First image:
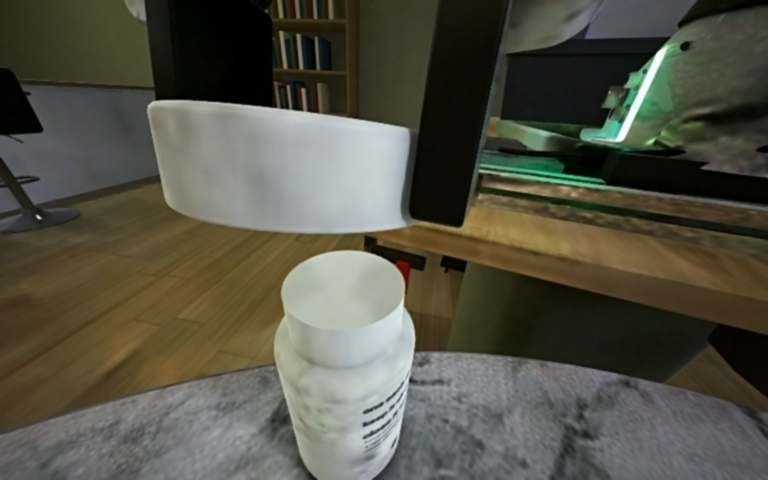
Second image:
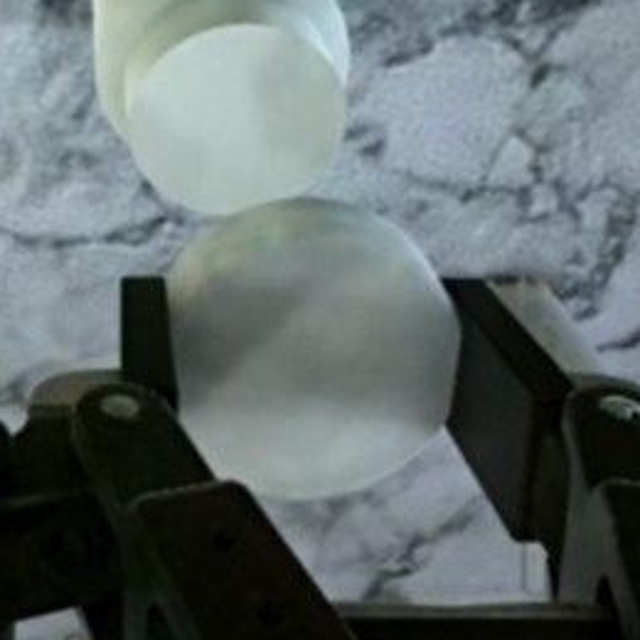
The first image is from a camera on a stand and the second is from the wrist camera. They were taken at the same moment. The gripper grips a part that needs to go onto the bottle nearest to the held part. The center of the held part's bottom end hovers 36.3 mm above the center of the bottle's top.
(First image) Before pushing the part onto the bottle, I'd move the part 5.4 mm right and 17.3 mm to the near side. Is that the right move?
No. That move goes the wrong way. Tilt the part's back end 4.5° left and 8.0° to the near side, pivoting on its leading end. Shift the part 5.4 mm right and 17.3 mm to the far side. Then push it straight on.
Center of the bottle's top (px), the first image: (345, 281)
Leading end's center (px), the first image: (319, 196)
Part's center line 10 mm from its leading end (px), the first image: (319, 143)
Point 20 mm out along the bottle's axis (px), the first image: (343, 228)
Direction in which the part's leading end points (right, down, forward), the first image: [-0.10, 0.93, 0.35]
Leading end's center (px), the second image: (295, 328)
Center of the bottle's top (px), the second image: (237, 124)
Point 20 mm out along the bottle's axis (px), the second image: (254, 183)
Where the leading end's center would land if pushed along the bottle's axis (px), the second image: (259, 202)
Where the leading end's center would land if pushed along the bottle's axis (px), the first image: (329, 322)
